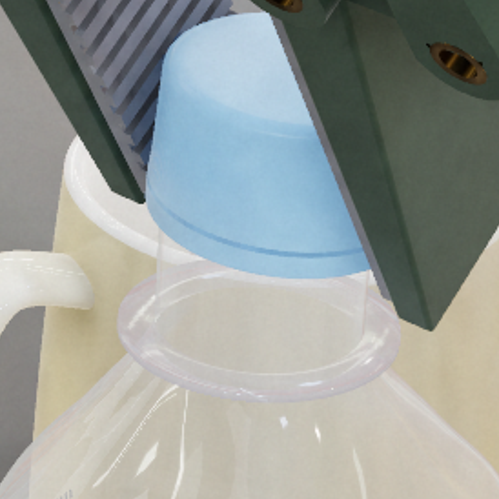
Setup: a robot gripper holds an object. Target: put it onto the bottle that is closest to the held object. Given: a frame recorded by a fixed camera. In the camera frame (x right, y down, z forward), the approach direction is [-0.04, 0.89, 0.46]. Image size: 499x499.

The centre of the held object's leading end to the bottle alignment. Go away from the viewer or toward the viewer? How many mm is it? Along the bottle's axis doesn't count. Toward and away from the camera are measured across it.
Toward, 1.3 mm

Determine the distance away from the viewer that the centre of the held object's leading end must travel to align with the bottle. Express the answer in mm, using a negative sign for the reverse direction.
-1.3

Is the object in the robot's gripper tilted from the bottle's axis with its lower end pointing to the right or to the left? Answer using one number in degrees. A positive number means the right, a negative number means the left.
-4

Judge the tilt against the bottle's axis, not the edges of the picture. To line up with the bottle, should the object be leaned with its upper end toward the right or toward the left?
Its upper end should be leaned toward the left.

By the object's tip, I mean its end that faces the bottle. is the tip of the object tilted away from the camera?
yes

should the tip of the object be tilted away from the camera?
no
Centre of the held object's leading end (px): (278, 211)
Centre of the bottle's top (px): (259, 320)
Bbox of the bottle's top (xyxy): [119, 254, 398, 392]
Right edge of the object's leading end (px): (412, 228)
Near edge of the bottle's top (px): (254, 392)
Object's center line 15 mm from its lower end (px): (294, 97)
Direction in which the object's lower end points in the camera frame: [-0.10, 0.86, 0.49]
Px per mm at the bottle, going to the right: 8.5
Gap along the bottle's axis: 13.9 mm
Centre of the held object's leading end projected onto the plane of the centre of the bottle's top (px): (271, 316)
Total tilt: 4 deg
